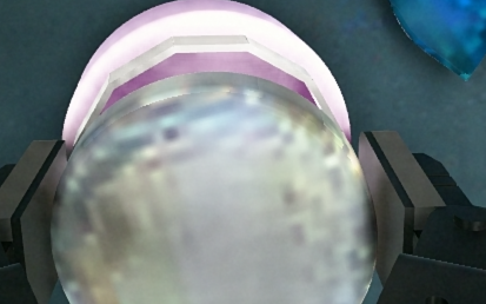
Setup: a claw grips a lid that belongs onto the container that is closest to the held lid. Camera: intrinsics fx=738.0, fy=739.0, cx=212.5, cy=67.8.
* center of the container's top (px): (212, 177)
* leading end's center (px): (214, 220)
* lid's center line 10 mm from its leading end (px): (214, 247)
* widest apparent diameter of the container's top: 276 px
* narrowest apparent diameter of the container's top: 252 px
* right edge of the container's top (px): (346, 147)
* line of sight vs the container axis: 24°
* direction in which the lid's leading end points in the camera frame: [0.00, -0.29, 0.96]
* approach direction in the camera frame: [-0.09, -0.26, 0.96]
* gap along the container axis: 3.0 mm
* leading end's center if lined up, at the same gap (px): (213, 183)
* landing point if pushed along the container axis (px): (212, 213)
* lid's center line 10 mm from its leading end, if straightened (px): (219, 245)
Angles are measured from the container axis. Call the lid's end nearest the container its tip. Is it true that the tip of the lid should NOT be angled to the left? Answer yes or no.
no
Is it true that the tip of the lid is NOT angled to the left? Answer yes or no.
yes
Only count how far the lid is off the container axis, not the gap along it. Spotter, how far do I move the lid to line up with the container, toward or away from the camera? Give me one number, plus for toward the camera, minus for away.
+7.4 mm
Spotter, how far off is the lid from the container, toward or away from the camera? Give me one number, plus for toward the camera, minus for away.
-7.4 mm
